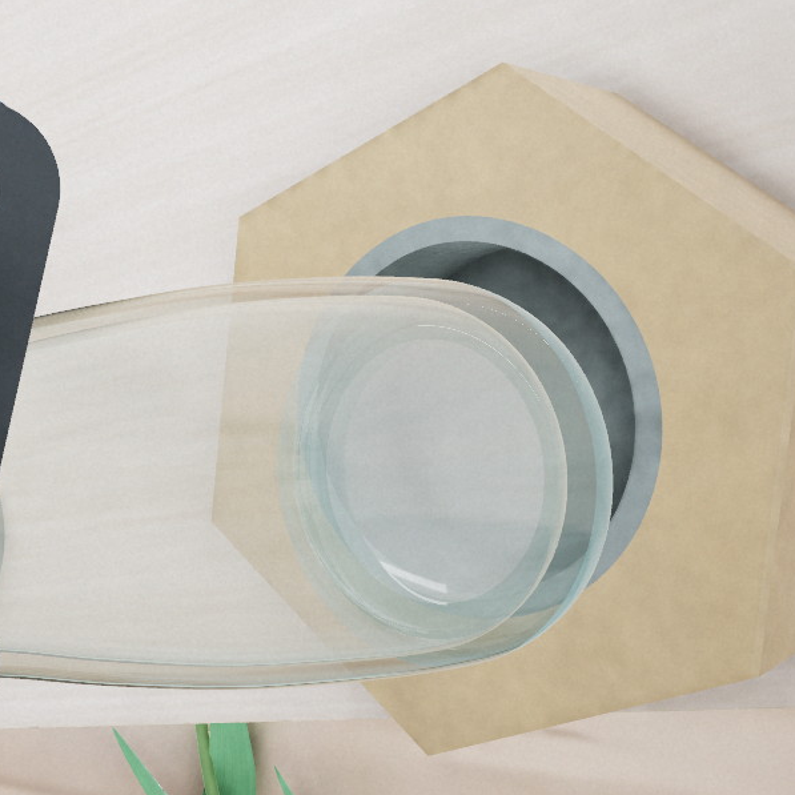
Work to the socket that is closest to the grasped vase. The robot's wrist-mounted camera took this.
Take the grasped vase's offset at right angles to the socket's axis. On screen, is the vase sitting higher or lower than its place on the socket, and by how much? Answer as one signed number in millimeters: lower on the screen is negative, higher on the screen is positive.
-8.0 mm
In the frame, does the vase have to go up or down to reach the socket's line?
It has to go up in the frame.
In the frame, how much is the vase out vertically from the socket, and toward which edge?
8.0 mm, toward the bottom edge
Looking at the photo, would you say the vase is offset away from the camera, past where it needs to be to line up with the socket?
No
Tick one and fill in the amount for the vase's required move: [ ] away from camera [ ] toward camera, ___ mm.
Away from camera, 6.2 mm
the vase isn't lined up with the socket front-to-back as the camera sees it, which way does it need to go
back, away from the camera
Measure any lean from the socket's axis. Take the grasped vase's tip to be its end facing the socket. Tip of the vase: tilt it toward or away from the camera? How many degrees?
Away, 6°
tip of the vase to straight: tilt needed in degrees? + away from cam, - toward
+6°
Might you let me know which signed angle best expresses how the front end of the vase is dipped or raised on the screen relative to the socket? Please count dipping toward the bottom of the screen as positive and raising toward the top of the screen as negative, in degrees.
+4°
